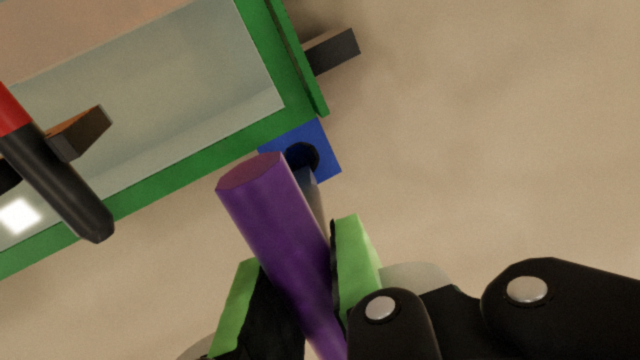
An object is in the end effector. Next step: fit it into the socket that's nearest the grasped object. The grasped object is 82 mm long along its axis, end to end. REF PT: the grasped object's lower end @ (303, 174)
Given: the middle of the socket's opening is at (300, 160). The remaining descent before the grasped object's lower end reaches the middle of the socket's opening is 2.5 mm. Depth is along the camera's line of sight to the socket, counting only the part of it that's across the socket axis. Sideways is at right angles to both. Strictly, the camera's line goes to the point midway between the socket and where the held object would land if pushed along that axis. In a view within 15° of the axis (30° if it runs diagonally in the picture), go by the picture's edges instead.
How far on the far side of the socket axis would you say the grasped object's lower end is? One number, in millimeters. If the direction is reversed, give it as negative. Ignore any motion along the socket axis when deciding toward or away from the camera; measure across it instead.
5.2

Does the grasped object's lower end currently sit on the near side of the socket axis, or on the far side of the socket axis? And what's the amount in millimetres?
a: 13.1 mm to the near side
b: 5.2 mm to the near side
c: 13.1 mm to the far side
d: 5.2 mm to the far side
d

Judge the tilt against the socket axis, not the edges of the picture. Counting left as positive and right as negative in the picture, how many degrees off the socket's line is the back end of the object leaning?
8.9°

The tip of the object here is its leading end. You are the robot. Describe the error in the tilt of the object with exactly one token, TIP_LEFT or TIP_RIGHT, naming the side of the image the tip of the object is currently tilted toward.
TIP_RIGHT
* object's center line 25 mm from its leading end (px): (306, 200)
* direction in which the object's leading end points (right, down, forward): [-0.07, -0.38, 0.92]
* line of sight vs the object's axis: 21.9°
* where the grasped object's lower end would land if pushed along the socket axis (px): (302, 172)
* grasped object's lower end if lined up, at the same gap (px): (302, 162)
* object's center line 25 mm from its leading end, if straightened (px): (318, 199)
